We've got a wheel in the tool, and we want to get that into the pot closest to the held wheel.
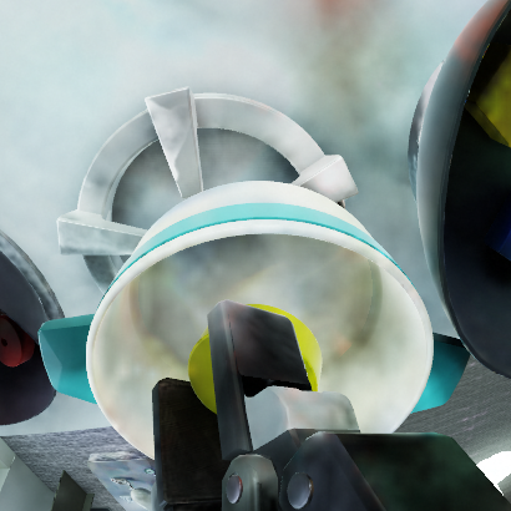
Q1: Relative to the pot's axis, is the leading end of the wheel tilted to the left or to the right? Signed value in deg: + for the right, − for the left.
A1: 16
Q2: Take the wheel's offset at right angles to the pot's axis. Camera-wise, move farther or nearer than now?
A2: Farther
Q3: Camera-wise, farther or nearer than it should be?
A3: Nearer
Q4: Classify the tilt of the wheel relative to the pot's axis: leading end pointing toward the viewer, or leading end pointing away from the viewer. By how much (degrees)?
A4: Away, 5°
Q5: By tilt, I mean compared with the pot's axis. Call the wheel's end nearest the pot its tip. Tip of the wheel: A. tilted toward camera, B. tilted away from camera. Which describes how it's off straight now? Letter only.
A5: B
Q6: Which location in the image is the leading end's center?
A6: (260, 356)
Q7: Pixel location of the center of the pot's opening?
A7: (262, 393)
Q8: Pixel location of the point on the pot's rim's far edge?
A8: (269, 482)
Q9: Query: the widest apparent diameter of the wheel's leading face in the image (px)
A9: 122 px
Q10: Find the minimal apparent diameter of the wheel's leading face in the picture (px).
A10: 95 px
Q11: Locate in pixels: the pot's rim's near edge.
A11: (251, 234)
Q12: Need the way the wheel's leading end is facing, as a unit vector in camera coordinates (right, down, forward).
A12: [0.23, -0.36, 0.90]
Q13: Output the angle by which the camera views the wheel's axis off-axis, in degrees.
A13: 38°
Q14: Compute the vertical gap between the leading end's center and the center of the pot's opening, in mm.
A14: 5.8 mm
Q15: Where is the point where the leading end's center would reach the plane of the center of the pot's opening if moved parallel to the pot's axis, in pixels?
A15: (260, 344)
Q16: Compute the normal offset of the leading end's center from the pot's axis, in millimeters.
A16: 22.0 mm
